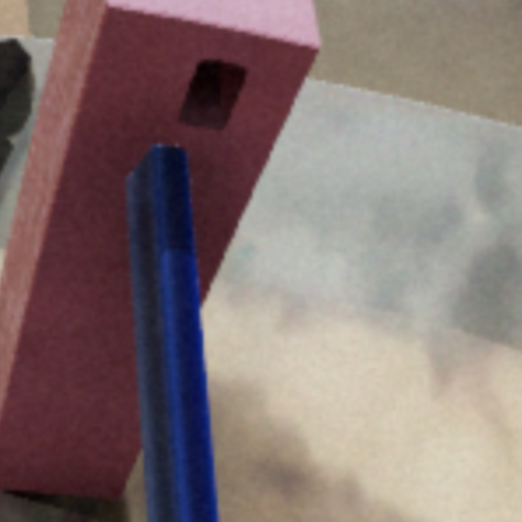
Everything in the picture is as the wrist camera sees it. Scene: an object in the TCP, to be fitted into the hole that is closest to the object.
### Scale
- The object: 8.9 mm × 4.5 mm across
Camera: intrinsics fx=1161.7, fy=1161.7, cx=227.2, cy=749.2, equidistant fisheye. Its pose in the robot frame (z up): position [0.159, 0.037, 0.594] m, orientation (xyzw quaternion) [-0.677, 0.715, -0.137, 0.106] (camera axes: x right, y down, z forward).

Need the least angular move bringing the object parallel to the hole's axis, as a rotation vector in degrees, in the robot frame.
[0, 14, -2]
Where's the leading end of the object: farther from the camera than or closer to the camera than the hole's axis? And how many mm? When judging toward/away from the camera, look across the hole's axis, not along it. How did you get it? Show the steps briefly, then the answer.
Leading end at x=156, y=165, hole at x=212, y=95
Gap along the axis ≈ 4.5 mm
Pushed straight in, it lands at x=155, y=140
Its miss has a component of 42.1 px farther from the camera
Scale that way ≈ 6.38 px/mm
Offset = 42.1 / 6.38 = 6.6 mm
Answer: 6.6 mm farther
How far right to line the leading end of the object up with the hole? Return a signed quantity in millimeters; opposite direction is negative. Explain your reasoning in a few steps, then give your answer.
Leading end at x=156, y=165, hole at x=212, y=95
Gap along the axis ≈ 4.5 mm
Pushed straight in, it lands at x=155, y=140
Its miss has a component of 59.9 px left
Scale that way ≈ 8.64 px/mm
Offset = 59.9 / 8.64 = 6.9 mm
Answer: 6.9
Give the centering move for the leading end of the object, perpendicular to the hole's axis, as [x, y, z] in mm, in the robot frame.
[0.0, -6.6, 6.9]
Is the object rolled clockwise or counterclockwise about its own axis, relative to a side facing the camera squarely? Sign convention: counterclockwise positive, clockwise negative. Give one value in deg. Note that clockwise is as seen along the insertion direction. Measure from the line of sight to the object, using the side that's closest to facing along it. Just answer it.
-26
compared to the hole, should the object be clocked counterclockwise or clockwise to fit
counterclockwise
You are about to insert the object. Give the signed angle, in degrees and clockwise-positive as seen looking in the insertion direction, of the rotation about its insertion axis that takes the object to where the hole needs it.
-9°
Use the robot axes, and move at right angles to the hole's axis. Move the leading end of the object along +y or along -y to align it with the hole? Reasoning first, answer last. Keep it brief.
Move right ≈ 6.9 mm, along [0.00, -1.00, 0.05]
Move farther from the camera ≈ -6.6 mm, along [0.00, -0.05, -1.00]
y: 6.9 × -1.0 + -6.6 × -0.05 = -6.6 mm
Answer: -y
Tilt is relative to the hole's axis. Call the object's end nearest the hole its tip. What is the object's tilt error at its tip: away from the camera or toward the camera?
The tip is off by 14° toward the camera.
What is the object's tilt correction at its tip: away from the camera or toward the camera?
The tip needs 14° away from the camera.
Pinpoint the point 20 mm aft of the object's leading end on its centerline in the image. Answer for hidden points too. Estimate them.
x=167, y=312
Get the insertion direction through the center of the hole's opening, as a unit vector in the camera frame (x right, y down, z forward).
[-0.06, -0.94, 0.34]
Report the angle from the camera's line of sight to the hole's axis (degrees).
38
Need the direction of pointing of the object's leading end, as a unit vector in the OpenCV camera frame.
[-0.08, -0.99, 0.10]
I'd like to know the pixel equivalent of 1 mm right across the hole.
8.8
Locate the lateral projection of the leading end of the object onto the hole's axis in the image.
x=214, y=118
